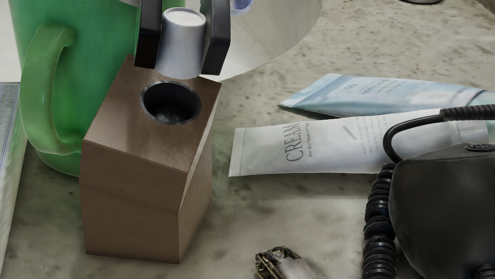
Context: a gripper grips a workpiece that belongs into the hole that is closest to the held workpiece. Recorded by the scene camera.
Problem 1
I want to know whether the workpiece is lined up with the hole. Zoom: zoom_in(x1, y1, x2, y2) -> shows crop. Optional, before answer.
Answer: zoom_in(80, 0, 230, 150)
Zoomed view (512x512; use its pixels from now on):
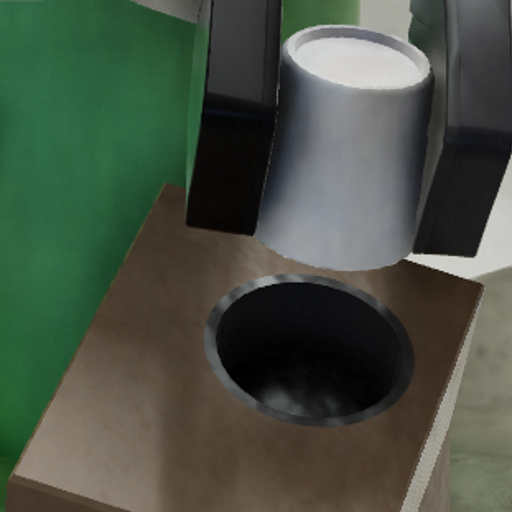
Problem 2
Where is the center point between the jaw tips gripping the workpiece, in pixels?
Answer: (343, 192)
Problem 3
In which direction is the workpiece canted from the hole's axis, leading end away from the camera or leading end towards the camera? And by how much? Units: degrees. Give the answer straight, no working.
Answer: 15 degrees towards
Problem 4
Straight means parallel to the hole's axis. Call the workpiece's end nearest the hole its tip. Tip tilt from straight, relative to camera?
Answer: 15° toward the camera.
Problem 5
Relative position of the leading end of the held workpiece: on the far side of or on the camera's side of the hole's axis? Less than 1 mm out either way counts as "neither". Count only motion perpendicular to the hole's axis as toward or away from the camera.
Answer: neither
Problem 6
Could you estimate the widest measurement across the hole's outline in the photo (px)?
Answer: 189
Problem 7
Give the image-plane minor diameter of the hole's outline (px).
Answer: 133
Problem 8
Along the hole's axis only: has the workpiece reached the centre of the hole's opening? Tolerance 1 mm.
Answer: no
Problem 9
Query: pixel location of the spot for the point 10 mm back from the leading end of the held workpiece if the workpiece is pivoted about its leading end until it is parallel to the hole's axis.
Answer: (344, 156)
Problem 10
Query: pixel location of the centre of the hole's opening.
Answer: (309, 348)
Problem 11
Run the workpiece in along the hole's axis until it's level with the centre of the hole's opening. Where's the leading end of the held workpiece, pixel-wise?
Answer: (306, 349)
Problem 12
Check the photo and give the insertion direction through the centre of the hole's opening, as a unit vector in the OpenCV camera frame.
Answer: [-0.21, 0.65, 0.74]
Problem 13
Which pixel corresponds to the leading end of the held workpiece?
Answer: (330, 228)
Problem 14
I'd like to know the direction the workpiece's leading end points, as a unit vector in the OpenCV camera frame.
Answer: [-0.19, 0.82, 0.54]
